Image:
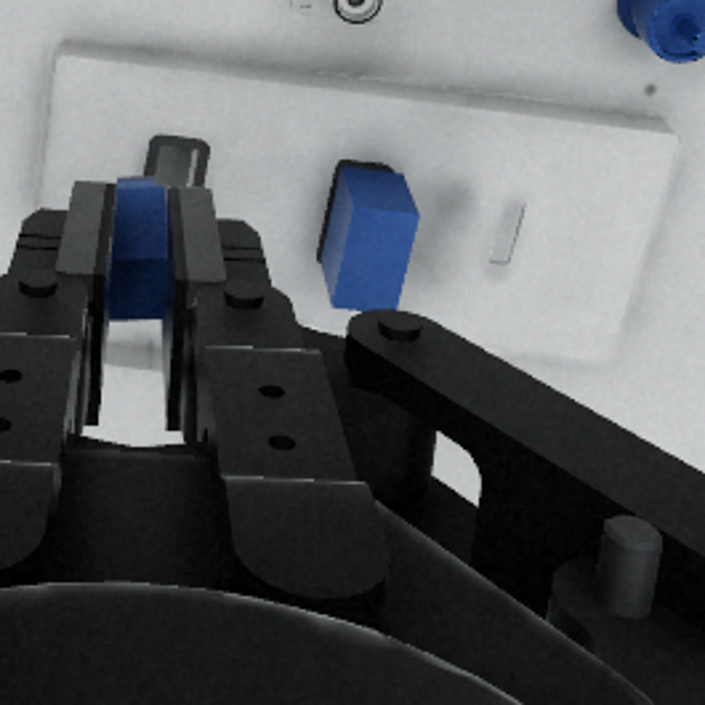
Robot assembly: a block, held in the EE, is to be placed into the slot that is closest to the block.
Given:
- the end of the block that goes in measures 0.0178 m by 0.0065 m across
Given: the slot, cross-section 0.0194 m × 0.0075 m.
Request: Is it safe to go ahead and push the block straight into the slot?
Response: No. Tilt the block's rear end 9° to the far side, pivoting on its leading end. Roll it 11° clockwise, as seen from its rear end. Move the block 5.9 mm right and 7.8 mm to the far side. Then guide it straight in.
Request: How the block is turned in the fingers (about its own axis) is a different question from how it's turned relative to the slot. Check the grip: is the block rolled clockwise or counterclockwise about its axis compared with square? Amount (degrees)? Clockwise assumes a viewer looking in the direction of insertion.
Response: counterclockwise, 6°
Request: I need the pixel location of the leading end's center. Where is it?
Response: (138, 226)
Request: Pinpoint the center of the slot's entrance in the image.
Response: (171, 192)
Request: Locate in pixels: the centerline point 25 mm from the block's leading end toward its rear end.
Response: (137, 285)
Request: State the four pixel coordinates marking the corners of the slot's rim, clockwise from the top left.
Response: (159, 144), (199, 149), (183, 239), (145, 234)
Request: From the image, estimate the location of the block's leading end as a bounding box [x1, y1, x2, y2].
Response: [116, 175, 160, 277]
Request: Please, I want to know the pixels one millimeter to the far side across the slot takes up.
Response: 4.7
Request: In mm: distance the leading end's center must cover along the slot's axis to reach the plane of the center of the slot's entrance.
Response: 27.4 mm
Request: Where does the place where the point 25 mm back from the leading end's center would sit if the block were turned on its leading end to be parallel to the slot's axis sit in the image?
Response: (136, 308)
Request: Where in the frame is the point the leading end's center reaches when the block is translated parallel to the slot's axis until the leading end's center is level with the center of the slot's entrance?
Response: (140, 155)
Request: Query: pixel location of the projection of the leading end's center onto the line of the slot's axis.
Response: (173, 267)
